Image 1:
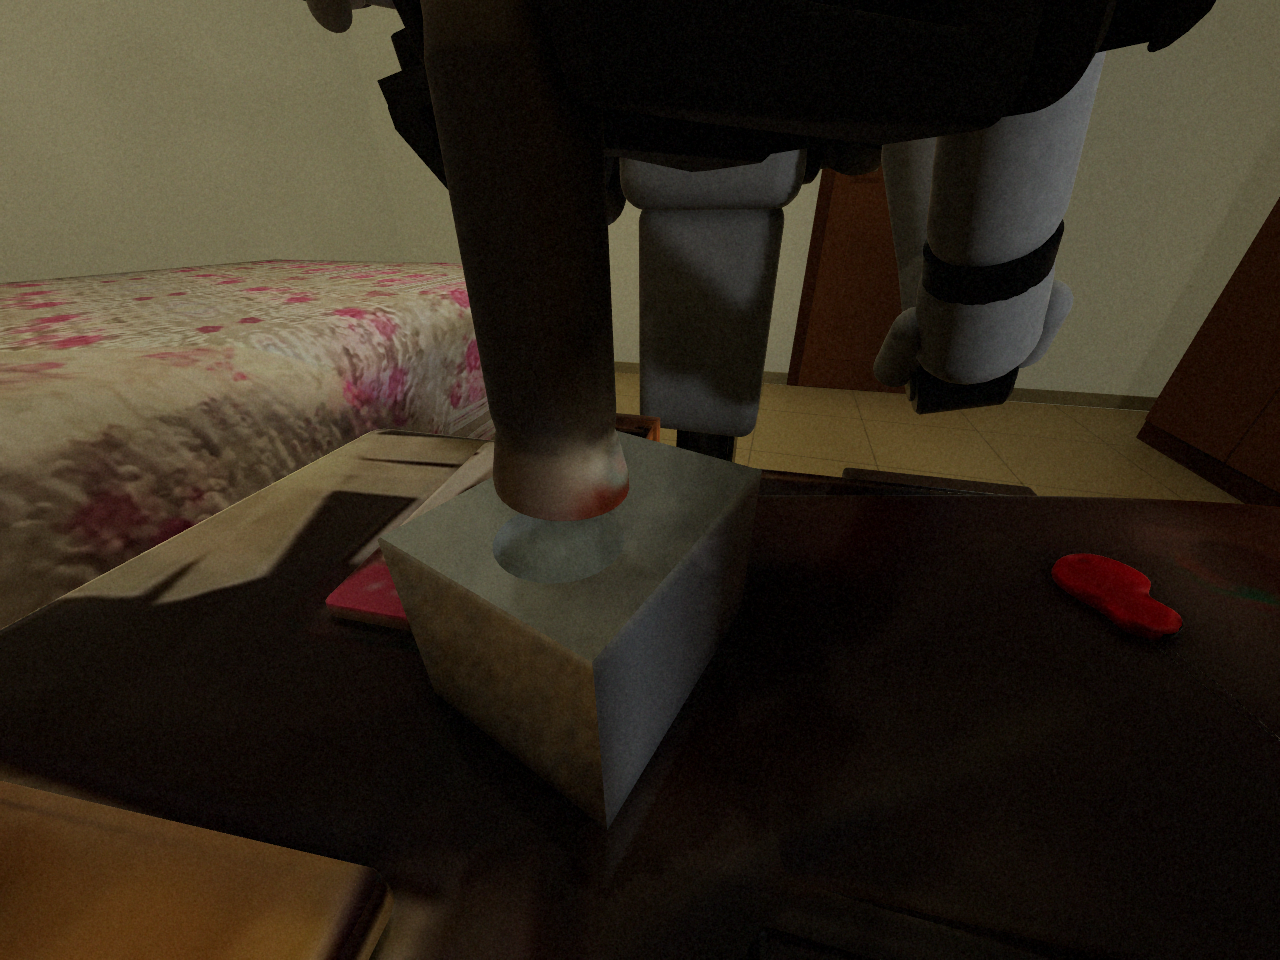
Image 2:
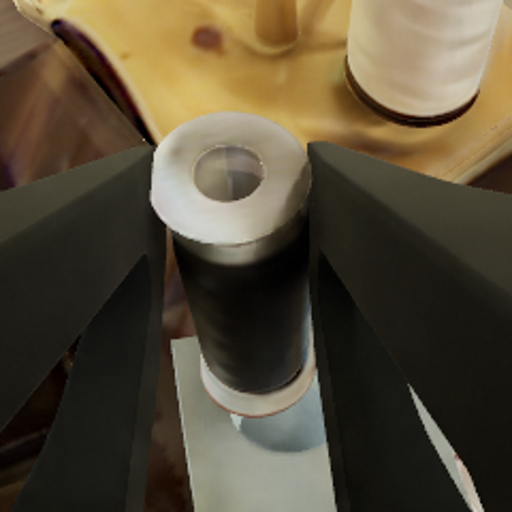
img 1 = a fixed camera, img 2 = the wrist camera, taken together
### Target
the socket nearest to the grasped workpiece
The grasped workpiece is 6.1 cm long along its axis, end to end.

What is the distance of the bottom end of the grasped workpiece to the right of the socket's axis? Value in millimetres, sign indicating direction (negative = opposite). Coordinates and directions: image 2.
-5.3

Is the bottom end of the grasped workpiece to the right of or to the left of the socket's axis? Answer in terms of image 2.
Left

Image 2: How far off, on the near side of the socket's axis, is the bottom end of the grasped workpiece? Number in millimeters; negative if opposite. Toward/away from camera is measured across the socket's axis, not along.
-2.1

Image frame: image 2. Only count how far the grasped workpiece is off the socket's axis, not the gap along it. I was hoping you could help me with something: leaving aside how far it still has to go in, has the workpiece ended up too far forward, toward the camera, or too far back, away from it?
back
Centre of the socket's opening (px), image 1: [559, 538]
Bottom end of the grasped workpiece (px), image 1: [565, 486]
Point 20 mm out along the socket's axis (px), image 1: [547, 437]
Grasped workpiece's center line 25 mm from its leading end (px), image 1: [549, 318]
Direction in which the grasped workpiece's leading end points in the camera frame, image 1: [0.00, 0.86, 0.50]
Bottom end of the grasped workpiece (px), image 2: [257, 369]
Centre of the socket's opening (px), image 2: [289, 398]
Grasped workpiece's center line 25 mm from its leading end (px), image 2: [247, 314]
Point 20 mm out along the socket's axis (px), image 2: [287, 364]
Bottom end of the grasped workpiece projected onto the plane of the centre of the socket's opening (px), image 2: [261, 392]
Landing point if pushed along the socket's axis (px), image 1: [572, 555]
